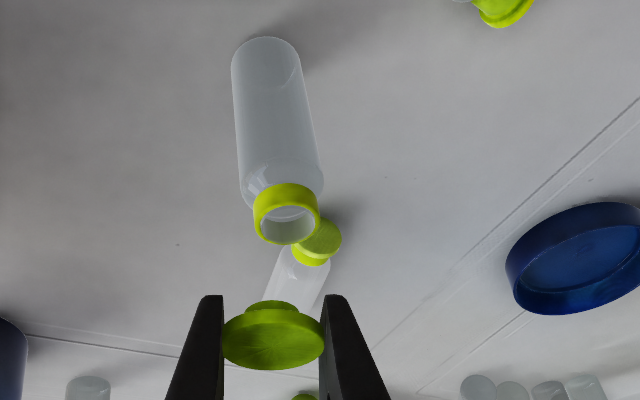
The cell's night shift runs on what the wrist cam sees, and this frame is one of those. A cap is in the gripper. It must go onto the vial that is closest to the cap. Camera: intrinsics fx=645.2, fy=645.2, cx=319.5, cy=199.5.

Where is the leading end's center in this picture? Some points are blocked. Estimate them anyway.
(271, 313)
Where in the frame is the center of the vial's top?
(288, 225)
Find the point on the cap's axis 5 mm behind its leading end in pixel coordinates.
(272, 340)
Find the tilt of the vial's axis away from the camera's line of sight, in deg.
50°
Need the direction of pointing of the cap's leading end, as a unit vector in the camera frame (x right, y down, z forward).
[-0.05, -0.78, 0.62]
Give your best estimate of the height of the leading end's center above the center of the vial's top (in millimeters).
28.5 mm
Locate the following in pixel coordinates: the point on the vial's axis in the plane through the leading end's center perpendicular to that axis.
(305, 342)
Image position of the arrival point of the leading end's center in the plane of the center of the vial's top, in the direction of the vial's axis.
(258, 192)
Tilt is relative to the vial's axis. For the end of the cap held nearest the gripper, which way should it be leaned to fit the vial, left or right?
right
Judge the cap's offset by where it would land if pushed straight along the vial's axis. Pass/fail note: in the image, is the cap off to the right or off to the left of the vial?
Off to the left
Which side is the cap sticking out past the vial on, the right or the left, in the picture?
left
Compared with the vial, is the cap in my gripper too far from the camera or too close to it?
It's too close to the camera.
